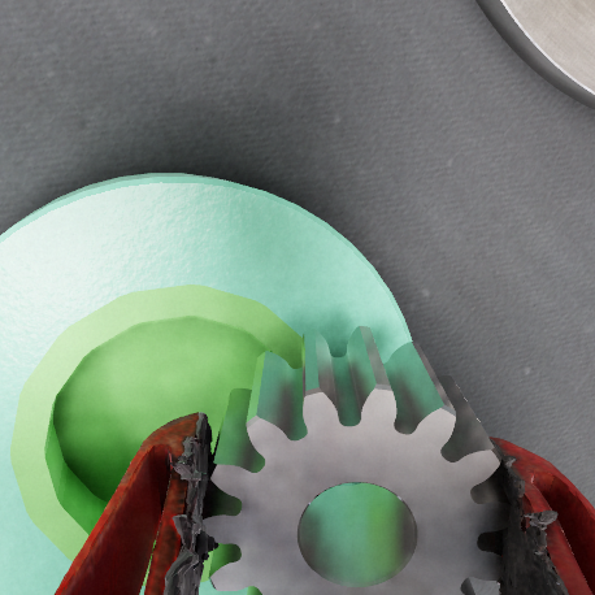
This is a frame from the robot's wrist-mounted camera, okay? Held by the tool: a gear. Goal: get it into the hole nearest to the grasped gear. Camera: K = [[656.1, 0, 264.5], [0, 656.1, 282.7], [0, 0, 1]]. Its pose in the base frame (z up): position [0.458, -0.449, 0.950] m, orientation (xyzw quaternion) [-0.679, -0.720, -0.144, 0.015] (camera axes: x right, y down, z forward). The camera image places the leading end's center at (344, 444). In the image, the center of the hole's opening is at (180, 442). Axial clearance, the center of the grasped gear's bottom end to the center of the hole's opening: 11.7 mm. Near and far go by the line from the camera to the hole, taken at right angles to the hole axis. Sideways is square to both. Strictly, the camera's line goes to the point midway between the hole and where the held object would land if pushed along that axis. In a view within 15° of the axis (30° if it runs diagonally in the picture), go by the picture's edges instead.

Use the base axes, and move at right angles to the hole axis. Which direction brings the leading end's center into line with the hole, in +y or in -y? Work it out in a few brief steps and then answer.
Move right ≈ -25.0 mm, along [-0.49, 0.87, 0.00]
Move away from the camera ≈ -9.0 mm, along [0.87, 0.49, 0.00]
y: -25.0 × 0.87 + -9.0 × 0.49 = -26.2 mm
So: -y

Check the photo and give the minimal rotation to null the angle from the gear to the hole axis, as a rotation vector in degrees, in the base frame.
[-15, -4, 0]

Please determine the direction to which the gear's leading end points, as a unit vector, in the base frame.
[-0.07, 0.26, -0.96]

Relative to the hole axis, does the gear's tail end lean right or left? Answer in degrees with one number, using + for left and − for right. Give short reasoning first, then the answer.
Leading end at (344, 444)
20 mm back along its center line: (353, 512)
If it were straight, that would be at (391, 505)
The difference has a component of 37.1 px left
At about 7.13 px/mm, that's 37.1 / 7.13 = 5.2 mm
Its tail end leans asin(5.2 / 20) = 15° that way, so its leading end points right
So: 15

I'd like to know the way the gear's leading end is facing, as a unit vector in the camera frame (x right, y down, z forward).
[0.05, -0.24, 0.97]

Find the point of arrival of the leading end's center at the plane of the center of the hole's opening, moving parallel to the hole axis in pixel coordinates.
(323, 418)
